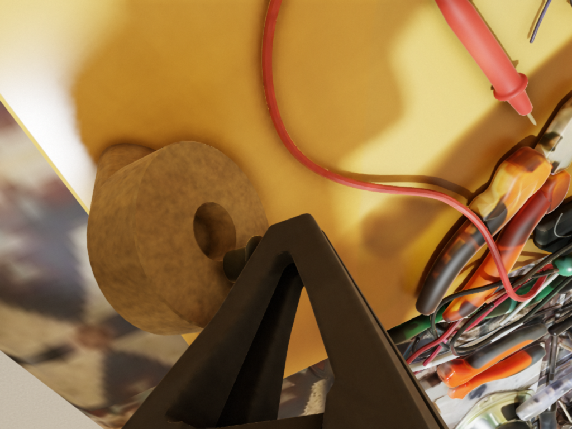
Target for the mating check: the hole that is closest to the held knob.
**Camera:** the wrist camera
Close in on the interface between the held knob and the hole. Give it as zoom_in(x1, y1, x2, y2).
zoom_in(100, 140, 360, 400)
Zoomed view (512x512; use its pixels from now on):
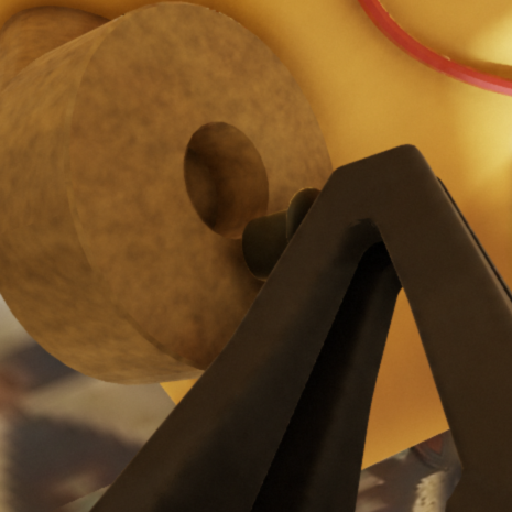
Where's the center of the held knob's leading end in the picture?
(259,250)
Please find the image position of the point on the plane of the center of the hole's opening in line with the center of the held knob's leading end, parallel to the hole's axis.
(244,253)
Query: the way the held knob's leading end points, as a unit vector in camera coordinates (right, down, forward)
[-0.87, 0.24, 0.44]
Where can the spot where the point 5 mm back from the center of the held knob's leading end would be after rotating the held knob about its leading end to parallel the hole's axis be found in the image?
(283,244)
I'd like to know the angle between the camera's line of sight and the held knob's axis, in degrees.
55.0 degrees
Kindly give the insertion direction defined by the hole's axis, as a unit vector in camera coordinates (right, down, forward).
[-0.82, 0.24, 0.52]
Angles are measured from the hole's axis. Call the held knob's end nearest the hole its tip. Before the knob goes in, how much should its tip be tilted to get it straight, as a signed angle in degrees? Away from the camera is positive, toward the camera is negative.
+5.8°
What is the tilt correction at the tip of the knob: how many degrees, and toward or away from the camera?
5.8° away from the camera
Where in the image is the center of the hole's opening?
(228,179)
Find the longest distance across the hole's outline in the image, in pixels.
121 px
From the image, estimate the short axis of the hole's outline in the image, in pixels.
82 px
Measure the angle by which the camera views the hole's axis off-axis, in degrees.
48.3 degrees
